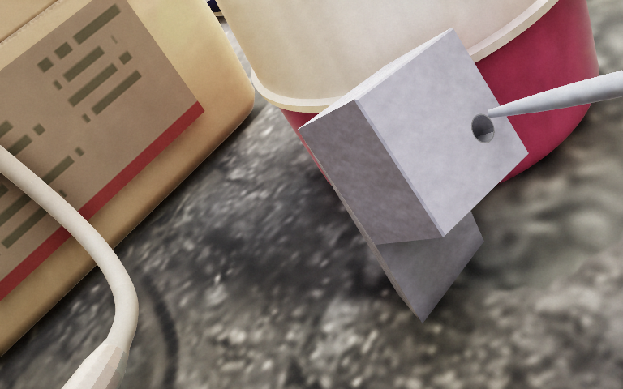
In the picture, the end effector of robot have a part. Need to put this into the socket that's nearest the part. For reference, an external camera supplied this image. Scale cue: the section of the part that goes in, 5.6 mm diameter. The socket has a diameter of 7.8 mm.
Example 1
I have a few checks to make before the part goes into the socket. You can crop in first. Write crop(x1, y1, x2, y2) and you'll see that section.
crop(440, 60, 560, 180)
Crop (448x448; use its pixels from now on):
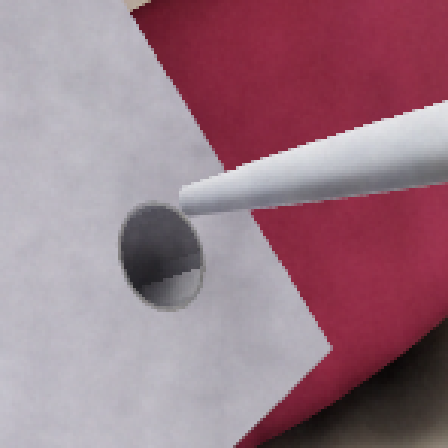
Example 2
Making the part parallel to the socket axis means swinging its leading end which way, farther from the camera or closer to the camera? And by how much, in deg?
Farther, 5°
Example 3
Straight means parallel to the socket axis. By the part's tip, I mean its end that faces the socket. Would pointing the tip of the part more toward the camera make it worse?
Yes
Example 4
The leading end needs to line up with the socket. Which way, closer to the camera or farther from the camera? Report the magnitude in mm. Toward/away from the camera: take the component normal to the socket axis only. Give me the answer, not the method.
Closer, 1.5 mm
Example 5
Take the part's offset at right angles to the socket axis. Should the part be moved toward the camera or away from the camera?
toward the camera
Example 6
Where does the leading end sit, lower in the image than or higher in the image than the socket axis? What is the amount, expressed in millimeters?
Higher, 3.2 mm
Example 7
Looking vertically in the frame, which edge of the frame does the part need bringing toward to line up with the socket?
The bottom edge
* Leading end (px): (189, 201)
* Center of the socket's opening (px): (161, 256)
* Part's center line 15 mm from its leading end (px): (360, 161)
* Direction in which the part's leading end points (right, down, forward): [-0.55, 0.07, 0.83]
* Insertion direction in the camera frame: [-0.45, 0.13, 0.88]
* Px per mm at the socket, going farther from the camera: 9.8
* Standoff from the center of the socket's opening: 2.9 mm
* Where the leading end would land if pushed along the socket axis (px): (162, 210)
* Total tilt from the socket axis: 7°
